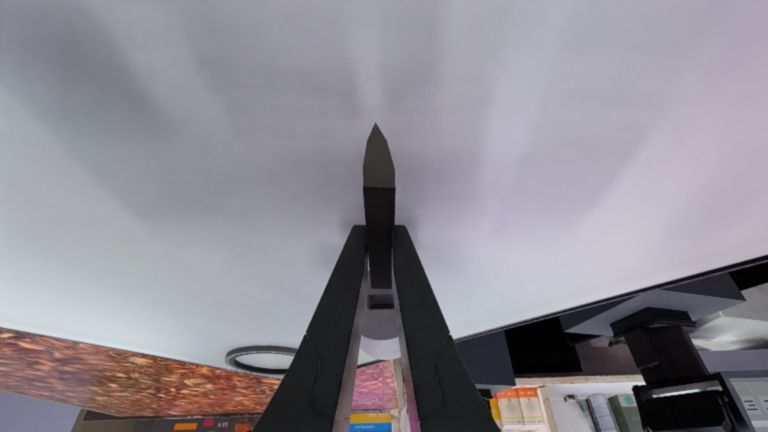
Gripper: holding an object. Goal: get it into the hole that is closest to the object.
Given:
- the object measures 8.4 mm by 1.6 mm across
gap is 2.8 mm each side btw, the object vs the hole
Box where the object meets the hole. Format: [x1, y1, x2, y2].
[330, 240, 430, 340]
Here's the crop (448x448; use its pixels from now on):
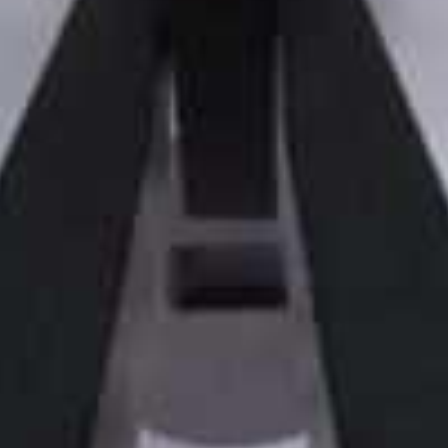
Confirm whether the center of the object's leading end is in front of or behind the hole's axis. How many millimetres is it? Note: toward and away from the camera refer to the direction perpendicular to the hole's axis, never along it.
in front, 4 mm
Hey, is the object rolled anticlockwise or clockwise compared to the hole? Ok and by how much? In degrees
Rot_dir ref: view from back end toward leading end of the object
clockwise, 3 degrees
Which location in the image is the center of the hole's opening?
x=234, y=276
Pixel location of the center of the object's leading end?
x=231, y=212
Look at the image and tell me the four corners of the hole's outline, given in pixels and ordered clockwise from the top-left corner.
x=166, y=245, x=302, y=240, x=304, y=307, x=165, y=312
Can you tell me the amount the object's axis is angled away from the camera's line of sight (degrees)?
25 degrees
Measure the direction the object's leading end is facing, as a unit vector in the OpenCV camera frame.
[0.00, 0.59, 0.81]
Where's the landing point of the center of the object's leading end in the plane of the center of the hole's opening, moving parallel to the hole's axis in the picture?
x=249, y=316
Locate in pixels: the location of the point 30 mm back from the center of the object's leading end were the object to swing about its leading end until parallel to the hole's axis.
x=200, y=31
